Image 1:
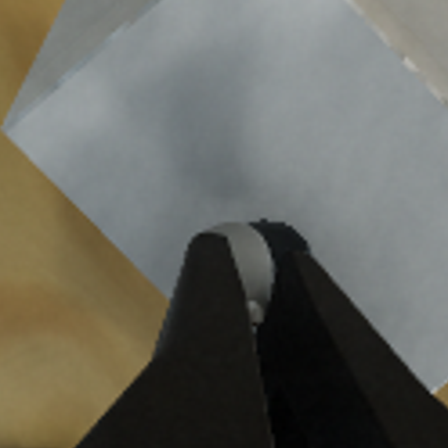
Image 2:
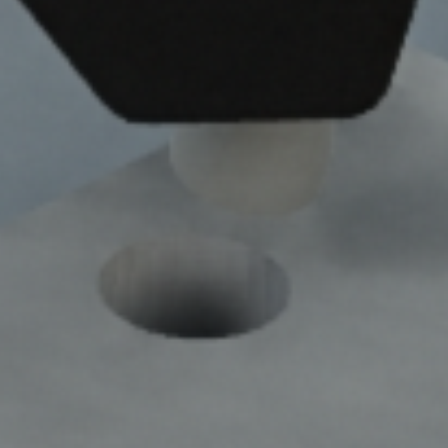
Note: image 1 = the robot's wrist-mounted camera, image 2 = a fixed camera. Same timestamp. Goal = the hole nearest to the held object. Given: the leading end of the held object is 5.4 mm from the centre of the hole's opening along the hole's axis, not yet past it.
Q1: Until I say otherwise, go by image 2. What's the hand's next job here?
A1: Swing the held object's back end 8.3° left and 10.7° away from the camera, pivoting on its leading end. Move the held object 3 mm left and 4 mm toward the camera. Then slide it straight in.
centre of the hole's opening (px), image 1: [266, 262]
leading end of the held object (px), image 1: [229, 260]
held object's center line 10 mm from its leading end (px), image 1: [243, 295]
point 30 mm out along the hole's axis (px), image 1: [255, 414]
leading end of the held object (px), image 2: [247, 161]
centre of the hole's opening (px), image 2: [194, 285]
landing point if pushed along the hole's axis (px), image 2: [242, 247]
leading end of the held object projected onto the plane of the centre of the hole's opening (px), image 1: [232, 237]
